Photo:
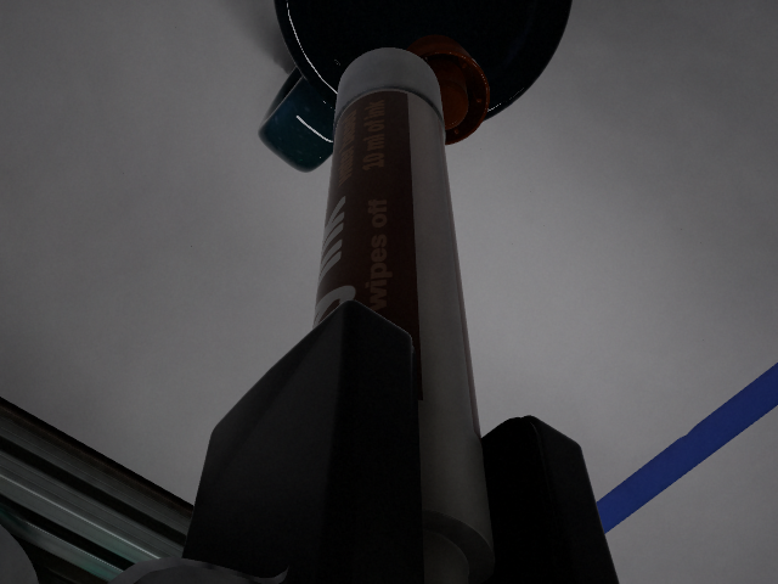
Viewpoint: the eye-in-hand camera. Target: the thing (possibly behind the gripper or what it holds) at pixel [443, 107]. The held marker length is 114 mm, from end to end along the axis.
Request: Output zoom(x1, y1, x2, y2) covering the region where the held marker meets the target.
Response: zoom(260, 0, 550, 290)
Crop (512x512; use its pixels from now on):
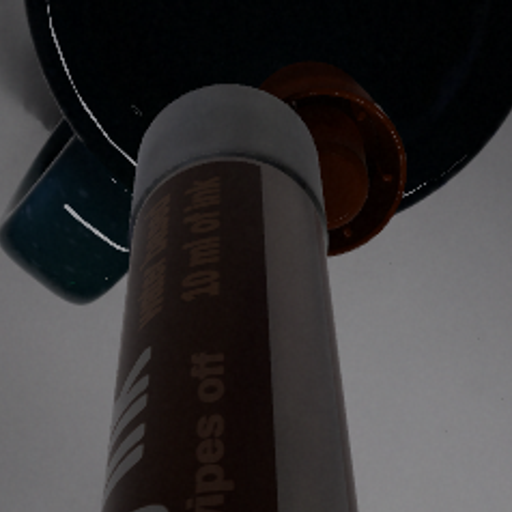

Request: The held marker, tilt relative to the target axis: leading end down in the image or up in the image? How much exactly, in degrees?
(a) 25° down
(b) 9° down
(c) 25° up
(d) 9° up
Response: d

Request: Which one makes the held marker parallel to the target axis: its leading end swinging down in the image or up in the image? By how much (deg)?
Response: Down, 9°

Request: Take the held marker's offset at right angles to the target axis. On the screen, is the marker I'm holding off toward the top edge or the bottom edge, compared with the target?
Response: top

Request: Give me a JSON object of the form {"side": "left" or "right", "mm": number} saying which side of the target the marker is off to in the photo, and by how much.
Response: {"side": "left", "mm": 9.8}

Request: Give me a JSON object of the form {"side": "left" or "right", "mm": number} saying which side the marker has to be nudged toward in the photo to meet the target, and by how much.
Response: {"side": "right", "mm": 9.8}
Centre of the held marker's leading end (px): x=227, y=171
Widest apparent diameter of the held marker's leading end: 182 px
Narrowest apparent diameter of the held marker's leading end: 171 px
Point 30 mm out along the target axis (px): x=346, y=288
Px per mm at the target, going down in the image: 9.8
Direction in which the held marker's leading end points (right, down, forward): [0.00, -0.61, 0.79]
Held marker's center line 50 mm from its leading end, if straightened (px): x=228, y=365
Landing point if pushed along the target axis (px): x=227, y=163
